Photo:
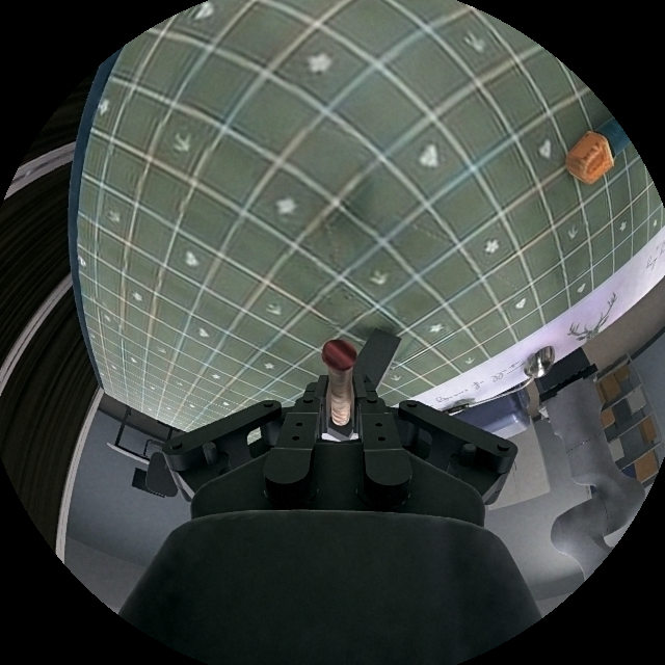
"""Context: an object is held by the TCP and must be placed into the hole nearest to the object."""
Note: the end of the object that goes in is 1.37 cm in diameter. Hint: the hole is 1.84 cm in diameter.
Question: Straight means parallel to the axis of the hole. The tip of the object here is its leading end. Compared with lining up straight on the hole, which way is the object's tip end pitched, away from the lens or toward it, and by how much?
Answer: Toward the lens, 3°
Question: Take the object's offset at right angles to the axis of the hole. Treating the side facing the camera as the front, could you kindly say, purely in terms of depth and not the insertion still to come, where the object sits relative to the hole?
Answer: In front of it
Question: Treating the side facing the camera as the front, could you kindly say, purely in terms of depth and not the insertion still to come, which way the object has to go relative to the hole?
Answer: Toward the back
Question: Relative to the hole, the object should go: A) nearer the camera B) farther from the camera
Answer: B
